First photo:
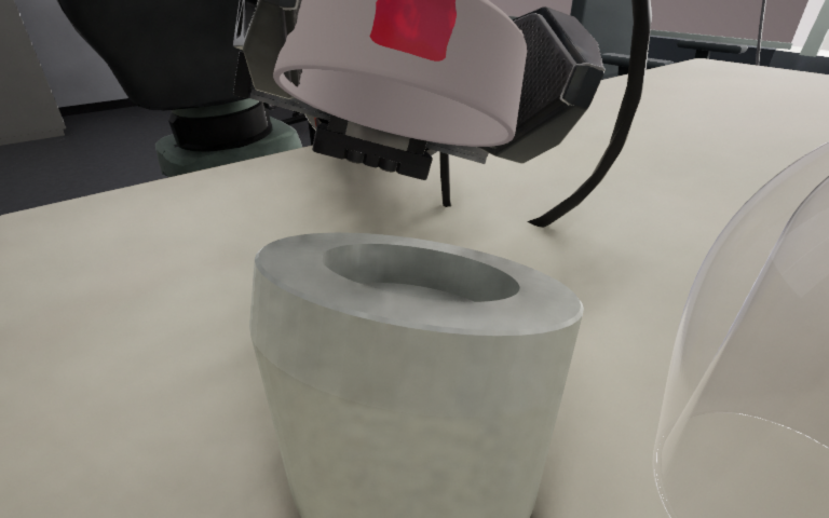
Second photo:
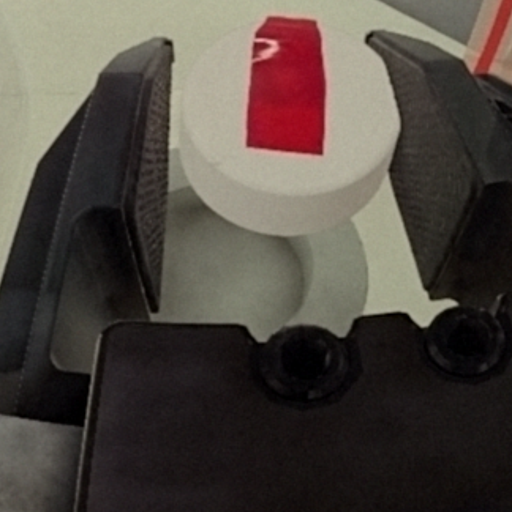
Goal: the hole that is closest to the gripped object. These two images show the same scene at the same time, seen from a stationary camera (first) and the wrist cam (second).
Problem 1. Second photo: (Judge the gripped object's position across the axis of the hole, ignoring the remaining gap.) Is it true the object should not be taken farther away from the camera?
Yes

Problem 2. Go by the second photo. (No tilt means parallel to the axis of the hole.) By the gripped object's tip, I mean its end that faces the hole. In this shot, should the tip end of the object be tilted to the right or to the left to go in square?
It should be tilted to the left.

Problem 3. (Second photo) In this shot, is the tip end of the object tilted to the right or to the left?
It's tilted to the right.

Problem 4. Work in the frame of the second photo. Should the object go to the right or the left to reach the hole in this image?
The left

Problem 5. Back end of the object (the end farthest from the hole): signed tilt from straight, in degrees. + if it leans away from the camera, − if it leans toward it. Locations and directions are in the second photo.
-8°
